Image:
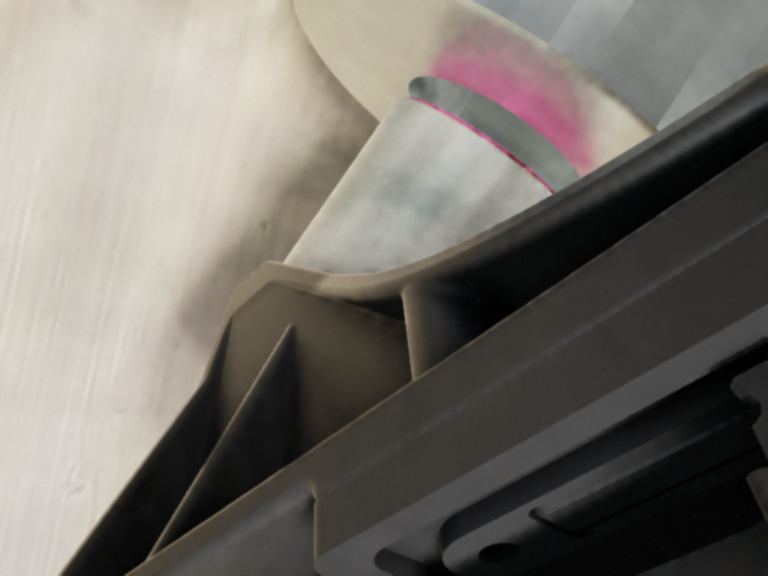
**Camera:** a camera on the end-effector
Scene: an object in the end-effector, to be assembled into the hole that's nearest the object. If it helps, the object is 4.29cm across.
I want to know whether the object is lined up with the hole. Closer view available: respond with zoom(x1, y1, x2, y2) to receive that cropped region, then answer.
zoom(340, 0, 650, 310)
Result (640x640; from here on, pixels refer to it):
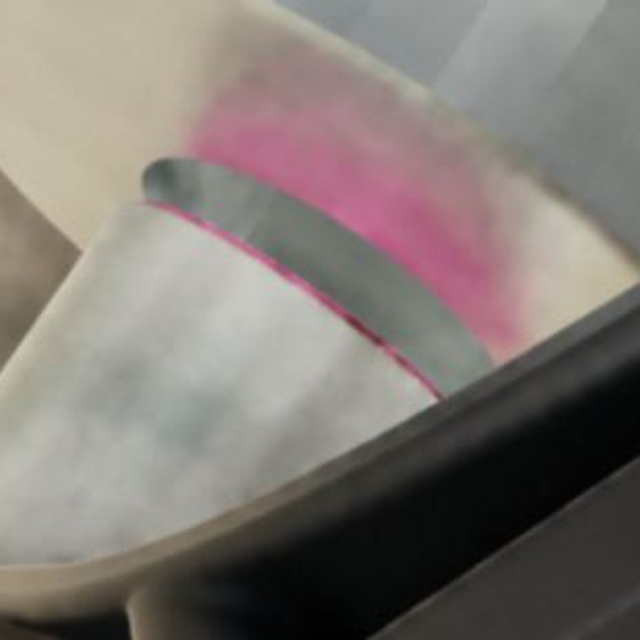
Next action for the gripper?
Swing the object's back end 6 degrees to the near side, pivoting on its leading end. Shift the object 4 mm to the far side. Then push it straight in.
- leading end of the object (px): (297, 322)
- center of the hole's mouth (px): (317, 294)
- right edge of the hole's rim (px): (493, 412)
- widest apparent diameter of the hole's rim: 427 px
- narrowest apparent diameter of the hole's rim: 128 px
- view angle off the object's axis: 81 degrees
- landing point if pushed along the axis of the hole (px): (322, 285)
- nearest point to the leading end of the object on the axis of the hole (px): (292, 331)
